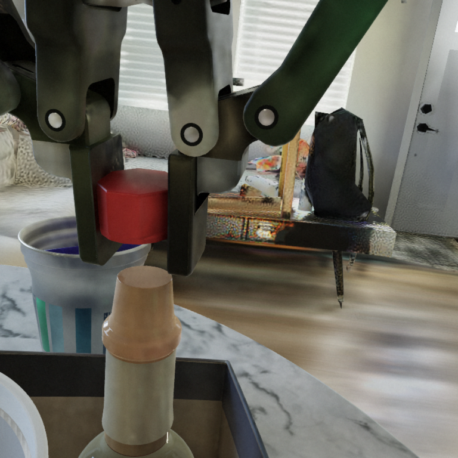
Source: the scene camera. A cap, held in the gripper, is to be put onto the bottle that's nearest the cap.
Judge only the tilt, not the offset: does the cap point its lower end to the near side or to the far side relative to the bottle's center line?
far side
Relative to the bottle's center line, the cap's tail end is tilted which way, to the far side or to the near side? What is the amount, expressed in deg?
7° to the near side
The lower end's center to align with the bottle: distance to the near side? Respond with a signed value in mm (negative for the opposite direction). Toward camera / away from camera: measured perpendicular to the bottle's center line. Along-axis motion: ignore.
-1.8
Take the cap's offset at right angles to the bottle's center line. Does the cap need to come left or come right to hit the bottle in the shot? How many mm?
Right, 2.4 mm
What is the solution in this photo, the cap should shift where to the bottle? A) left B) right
B
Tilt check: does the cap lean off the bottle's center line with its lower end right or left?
right
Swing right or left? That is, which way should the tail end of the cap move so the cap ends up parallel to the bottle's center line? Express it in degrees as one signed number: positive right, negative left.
+4
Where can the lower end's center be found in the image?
(139, 226)
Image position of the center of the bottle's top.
(145, 276)
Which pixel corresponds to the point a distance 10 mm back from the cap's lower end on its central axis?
(138, 196)
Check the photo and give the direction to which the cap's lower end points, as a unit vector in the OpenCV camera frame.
[-0.06, 0.91, 0.42]
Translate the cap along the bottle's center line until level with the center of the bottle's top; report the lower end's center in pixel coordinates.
(137, 278)
